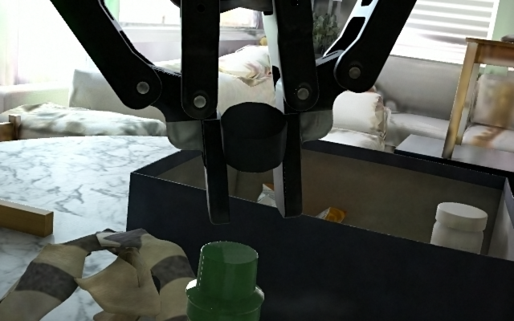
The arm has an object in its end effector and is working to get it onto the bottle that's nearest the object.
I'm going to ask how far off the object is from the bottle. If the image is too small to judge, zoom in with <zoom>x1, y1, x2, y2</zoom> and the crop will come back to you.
<zoom>80, 50, 330, 300</zoom>
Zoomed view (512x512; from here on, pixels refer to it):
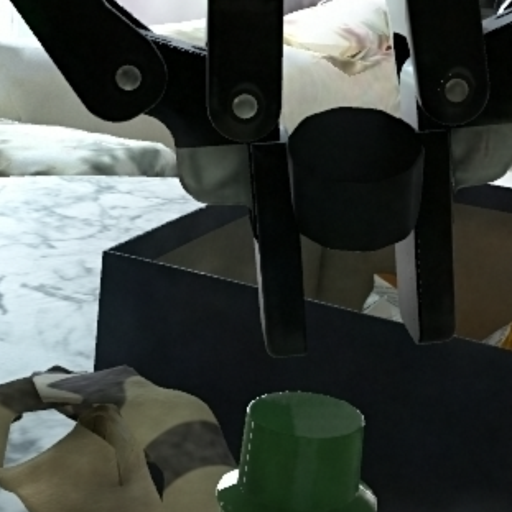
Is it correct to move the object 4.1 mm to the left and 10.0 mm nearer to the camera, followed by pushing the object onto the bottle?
No. Tilt the object's tail end 4° to the right and 25° further from the camera, pivoting on its leading end. Then make that move, and guide it straight on.
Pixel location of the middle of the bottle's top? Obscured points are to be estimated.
(306, 413)
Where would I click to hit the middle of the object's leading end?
(353, 211)
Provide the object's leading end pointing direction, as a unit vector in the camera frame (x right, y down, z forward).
[-0.03, 0.77, 0.63]
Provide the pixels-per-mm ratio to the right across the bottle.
5.9
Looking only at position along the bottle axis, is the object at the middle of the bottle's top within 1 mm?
no
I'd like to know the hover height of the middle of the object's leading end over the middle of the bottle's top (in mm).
33.8 mm
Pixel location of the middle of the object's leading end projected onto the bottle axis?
(327, 223)
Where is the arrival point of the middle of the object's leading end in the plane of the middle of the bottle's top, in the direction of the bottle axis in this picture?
(332, 394)
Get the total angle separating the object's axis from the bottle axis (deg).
26°
